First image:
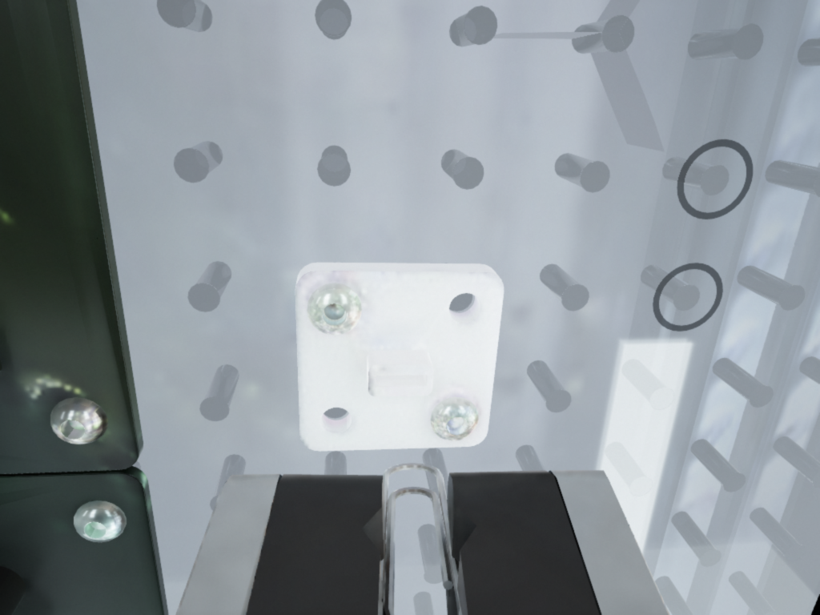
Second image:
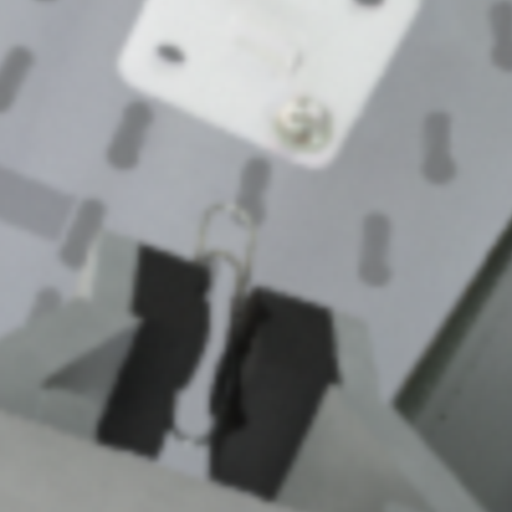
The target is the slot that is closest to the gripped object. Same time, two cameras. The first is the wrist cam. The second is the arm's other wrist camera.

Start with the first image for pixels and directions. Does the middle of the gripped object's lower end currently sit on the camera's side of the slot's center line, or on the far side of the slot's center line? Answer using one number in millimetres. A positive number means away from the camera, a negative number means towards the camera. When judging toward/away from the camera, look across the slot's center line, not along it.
-6.1
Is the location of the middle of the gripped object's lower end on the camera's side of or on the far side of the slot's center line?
Camera's side
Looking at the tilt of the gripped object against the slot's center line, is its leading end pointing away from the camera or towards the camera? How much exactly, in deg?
17° away
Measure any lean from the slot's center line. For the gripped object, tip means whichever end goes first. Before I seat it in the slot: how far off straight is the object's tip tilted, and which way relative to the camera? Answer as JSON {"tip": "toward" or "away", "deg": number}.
{"tip": "away", "deg": 17}
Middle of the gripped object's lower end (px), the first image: (411, 464)
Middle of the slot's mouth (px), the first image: (401, 380)
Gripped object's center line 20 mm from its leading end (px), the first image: (415, 540)
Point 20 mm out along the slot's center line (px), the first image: (414, 442)
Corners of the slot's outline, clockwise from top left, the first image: (375, 375), (426, 375), (426, 385), (375, 386)
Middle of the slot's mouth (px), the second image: (262, 52)
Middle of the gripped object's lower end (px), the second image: (233, 205)
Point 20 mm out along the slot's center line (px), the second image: (247, 117)
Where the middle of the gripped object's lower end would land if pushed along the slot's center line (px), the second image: (260, 85)
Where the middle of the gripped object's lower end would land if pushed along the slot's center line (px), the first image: (390, 353)
